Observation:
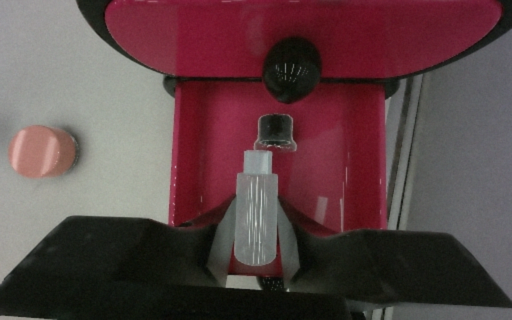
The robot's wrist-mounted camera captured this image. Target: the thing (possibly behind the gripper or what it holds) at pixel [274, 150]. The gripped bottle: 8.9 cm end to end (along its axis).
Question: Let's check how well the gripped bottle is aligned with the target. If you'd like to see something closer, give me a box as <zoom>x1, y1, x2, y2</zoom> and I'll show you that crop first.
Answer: <zoom>220, 130, 340, 250</zoom>
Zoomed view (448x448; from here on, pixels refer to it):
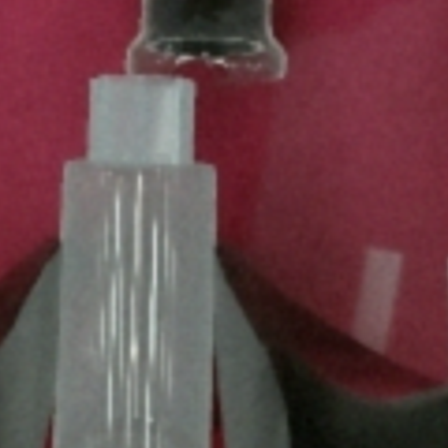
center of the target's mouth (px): (204, 74)
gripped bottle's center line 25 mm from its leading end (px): (139, 186)
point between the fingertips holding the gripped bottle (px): (138, 232)
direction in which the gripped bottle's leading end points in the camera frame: [0.03, -1.00, 0.05]
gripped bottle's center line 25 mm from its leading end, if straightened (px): (139, 186)
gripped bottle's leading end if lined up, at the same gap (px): (204, 83)
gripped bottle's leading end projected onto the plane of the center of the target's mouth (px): (142, 71)

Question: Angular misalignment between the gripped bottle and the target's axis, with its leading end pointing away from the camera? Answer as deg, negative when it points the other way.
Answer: 0

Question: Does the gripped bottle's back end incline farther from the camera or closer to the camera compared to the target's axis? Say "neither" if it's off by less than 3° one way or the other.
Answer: neither

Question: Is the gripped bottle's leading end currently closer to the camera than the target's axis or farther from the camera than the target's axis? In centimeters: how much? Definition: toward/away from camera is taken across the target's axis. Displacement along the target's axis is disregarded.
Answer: Hard to tell from this view: somewhere between 2.1 cm closer and 0.7 cm farther. A closer look or another angle would help.
